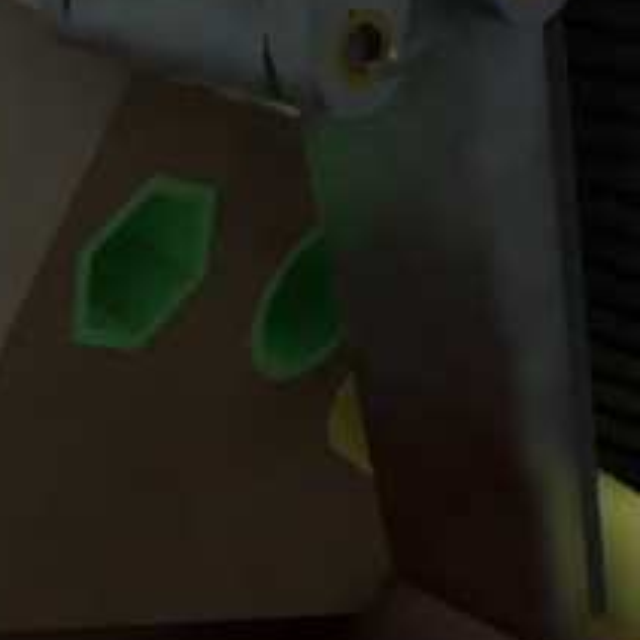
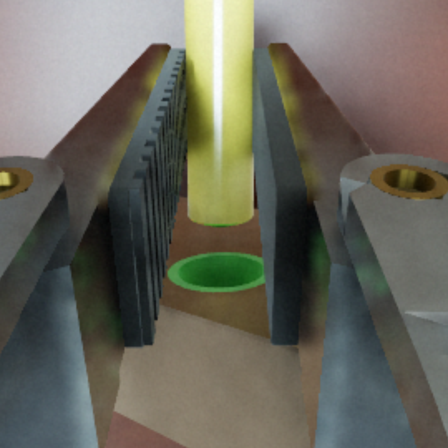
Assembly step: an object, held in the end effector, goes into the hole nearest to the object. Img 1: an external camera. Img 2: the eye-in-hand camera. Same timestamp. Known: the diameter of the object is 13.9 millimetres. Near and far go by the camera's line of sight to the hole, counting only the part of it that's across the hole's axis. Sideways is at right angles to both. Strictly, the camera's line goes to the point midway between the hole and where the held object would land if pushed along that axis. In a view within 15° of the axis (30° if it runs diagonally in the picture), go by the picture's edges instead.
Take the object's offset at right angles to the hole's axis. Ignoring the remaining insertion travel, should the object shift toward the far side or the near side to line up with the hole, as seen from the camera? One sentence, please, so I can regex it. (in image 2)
It should shift toward the near side.

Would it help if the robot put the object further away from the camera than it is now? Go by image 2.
No
